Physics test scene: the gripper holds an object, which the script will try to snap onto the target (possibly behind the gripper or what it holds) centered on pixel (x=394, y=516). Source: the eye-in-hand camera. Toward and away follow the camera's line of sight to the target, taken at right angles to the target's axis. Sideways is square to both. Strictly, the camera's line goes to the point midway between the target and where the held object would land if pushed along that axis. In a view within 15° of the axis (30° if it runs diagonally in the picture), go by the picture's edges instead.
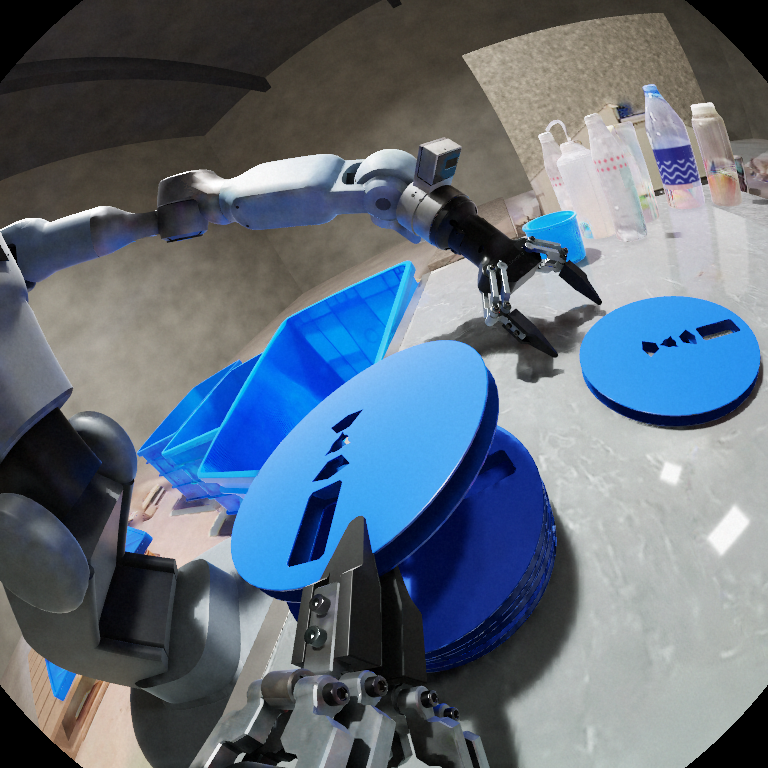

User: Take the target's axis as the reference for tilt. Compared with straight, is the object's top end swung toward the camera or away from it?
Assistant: The top end is swung away from the camera.
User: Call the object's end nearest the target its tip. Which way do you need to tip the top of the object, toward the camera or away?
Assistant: toward
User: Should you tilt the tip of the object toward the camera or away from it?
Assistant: away
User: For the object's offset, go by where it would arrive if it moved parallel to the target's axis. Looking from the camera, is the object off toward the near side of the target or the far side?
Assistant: Far side
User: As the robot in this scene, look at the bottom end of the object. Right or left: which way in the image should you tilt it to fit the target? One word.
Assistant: left
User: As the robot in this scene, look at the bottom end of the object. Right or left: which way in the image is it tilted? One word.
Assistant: right
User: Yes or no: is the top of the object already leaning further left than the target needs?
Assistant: yes
